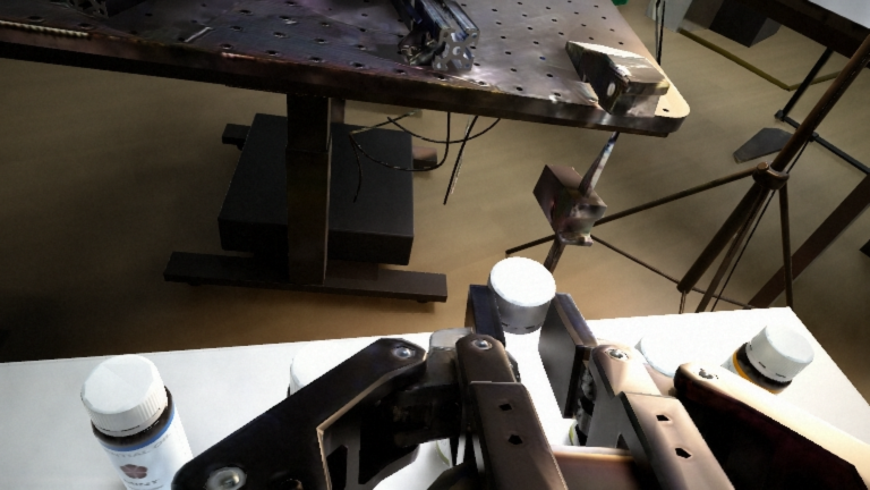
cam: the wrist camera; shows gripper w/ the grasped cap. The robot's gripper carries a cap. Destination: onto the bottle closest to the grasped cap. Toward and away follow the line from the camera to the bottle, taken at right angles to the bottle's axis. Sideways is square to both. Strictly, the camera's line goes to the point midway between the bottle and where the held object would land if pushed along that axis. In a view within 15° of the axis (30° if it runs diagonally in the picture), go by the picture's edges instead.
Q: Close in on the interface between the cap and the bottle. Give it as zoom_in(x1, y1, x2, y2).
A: zoom_in(420, 240, 610, 430)
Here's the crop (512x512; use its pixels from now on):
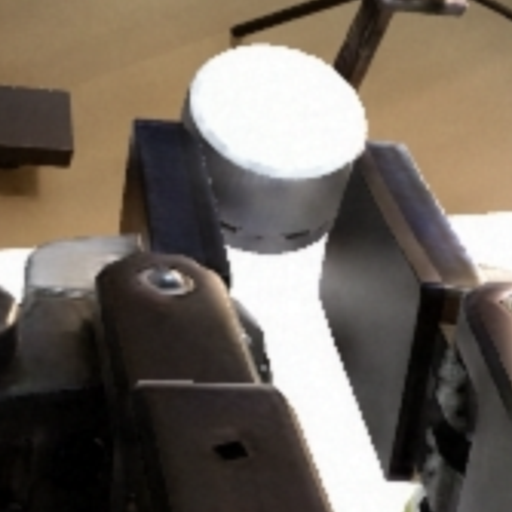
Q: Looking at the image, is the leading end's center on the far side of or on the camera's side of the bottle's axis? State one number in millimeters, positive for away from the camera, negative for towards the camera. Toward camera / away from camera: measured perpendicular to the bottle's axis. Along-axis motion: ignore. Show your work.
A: Leading end at [254, 182], bottle at [209, 336]
Gap along the axis ≈ 34.8 mm
Pushed straight on, it lands at [184, 339]
Its miss has a component of 13.0 px towards the camera
Scale that way ≈ 5.93 px/mm
Offset = 13.0 / 5.93 = 2.2 mm
Final answer: -2.2
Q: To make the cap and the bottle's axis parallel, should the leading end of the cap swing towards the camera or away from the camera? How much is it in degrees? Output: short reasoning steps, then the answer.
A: If it were straight, the cap would be seen about 42° from end-on
It's seen about 40° from end-on
Its rear end leans 42 - 40 = 2° towards the camera, so its leading end points away from the camera
Final answer: 2° towards
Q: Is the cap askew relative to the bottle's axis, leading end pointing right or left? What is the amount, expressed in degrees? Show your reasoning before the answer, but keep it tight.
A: Leading end at [254, 182]
10 mm back along its center line: [271, 129]
If it were straight, that would be at [278, 129]
The difference has a component of 6.5 px left
At about 8.76 px/mm, that's 6.5 / 8.76 = 0.7 mm
Its rear end leans asin(0.7 / 10) = 4° that way, so its leading end points right
Final answer: 4° right
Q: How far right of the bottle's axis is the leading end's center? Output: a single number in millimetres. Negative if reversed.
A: -3.0
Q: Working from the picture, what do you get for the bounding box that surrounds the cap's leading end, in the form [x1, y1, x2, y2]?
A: [167, 116, 342, 255]
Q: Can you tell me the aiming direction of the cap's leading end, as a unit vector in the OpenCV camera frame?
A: [-0.09, 0.70, 0.71]
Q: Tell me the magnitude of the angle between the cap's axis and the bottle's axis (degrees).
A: 5
